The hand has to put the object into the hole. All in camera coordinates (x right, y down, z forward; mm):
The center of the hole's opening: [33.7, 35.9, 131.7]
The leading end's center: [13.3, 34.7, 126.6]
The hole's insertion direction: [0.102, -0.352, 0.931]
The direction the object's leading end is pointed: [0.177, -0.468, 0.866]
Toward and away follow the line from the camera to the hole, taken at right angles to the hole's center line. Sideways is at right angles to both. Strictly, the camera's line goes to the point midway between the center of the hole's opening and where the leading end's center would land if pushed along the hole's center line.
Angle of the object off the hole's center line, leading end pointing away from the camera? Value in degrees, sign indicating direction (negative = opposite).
-7
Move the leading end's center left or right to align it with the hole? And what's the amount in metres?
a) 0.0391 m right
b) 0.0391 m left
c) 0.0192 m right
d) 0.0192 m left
c
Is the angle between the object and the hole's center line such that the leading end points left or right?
right
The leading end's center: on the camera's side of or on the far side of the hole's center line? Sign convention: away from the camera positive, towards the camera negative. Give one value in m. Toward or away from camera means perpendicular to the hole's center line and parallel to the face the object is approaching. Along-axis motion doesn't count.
-0.0059
